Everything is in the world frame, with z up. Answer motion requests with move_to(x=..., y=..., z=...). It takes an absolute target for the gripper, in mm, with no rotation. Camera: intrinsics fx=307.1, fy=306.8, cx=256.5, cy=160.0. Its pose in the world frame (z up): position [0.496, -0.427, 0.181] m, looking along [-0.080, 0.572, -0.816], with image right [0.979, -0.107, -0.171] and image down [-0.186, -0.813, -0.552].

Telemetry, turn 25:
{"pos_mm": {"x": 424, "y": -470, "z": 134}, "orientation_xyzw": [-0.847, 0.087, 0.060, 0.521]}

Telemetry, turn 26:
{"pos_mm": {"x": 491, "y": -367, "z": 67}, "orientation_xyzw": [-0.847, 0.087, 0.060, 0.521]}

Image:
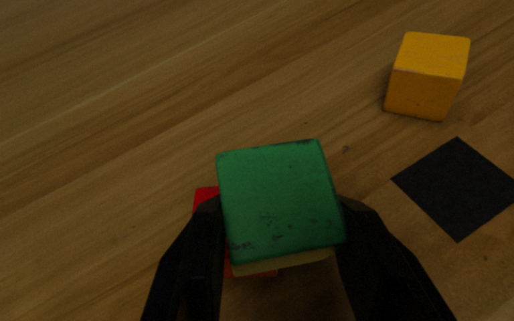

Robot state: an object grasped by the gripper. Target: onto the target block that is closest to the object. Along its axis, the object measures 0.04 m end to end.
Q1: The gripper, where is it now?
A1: {"x": 491, "y": -367, "z": 67}
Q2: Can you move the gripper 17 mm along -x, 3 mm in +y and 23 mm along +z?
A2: move_to(x=474, y=-364, z=90)
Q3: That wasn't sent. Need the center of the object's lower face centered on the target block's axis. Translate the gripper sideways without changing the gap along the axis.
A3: move_to(x=470, y=-357, z=67)
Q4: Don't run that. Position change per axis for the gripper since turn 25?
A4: {"x": 67, "y": 103, "z": -67}
